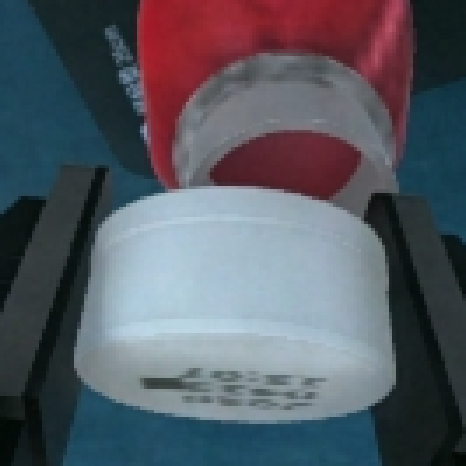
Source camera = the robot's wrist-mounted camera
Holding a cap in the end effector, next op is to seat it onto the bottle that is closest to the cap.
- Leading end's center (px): (238, 259)
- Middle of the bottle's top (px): (291, 213)
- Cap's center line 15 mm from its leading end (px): (233, 372)
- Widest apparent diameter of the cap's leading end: 291 px
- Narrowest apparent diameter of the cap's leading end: 126 px
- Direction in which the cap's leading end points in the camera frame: [0.05, -0.78, 0.63]
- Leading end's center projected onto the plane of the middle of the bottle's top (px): (238, 212)
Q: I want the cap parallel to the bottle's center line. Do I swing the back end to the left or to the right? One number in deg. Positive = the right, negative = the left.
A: 4
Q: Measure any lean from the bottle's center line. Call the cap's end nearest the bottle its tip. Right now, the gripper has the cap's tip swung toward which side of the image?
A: Right
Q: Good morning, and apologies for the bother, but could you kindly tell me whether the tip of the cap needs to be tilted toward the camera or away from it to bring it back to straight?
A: Away
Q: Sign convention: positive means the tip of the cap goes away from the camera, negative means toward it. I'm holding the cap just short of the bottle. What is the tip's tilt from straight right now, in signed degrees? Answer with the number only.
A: -24
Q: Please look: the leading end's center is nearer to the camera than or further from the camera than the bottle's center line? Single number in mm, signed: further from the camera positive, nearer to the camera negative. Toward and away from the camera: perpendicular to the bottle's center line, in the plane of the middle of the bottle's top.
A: -1
